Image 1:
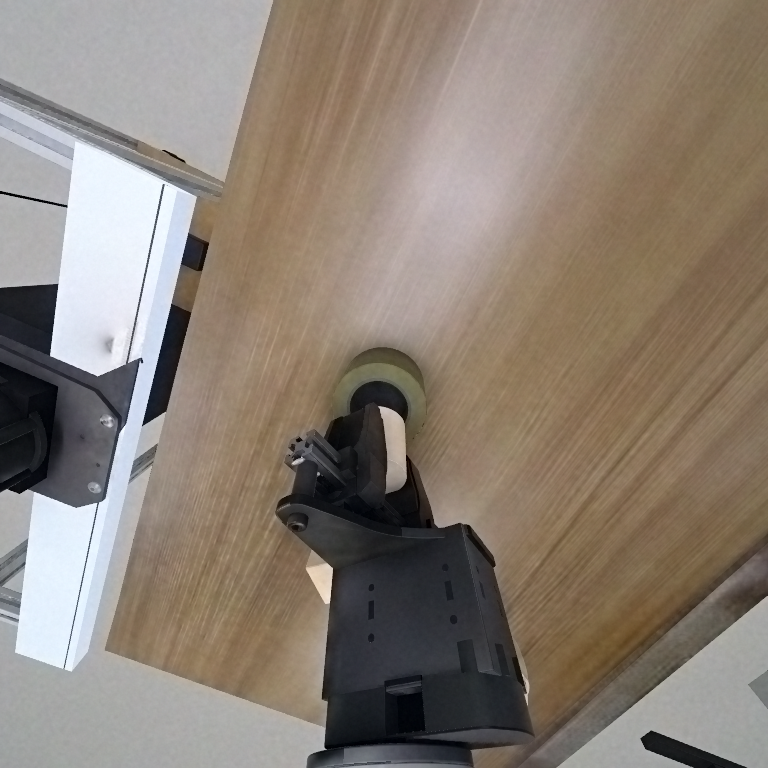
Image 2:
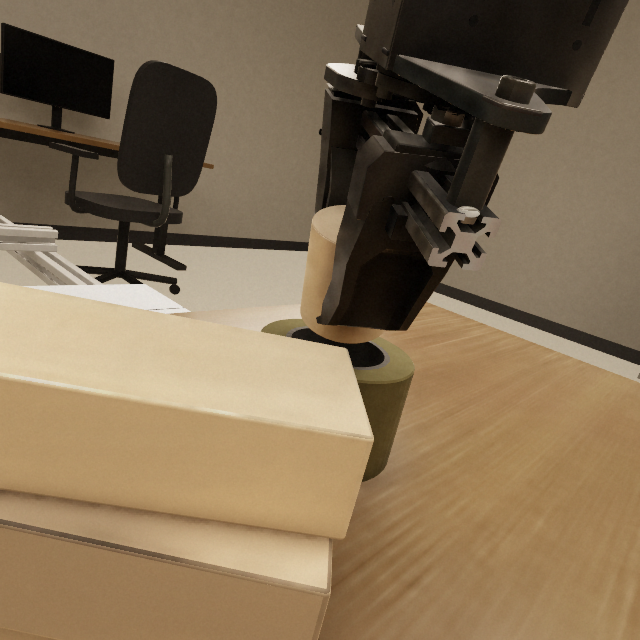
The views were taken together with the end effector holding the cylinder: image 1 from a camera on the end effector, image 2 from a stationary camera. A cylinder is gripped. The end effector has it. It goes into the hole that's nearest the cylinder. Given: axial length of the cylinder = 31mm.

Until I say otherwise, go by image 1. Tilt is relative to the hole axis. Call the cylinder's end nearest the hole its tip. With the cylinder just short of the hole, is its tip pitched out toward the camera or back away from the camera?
Out toward the camera

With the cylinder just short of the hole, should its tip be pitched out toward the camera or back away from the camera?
Back away from the camera

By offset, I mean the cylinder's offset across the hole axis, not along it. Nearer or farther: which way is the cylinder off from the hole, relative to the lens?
Farther

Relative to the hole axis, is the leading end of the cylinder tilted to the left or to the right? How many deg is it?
5° left

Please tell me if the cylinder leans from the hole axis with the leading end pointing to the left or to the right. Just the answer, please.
left
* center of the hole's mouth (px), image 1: [378, 409]
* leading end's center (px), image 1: [377, 426]
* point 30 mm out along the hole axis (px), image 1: [373, 436]
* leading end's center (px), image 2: [343, 314]
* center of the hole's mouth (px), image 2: [338, 345]
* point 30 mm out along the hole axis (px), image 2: [359, 258]
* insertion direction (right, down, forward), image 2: [-0.21, 0.93, 0.28]
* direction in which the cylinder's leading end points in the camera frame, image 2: [-0.13, 0.80, 0.59]
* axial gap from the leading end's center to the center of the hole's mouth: 12.0 mm
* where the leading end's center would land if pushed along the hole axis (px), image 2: [335, 349]
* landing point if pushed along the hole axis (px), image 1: [379, 416]
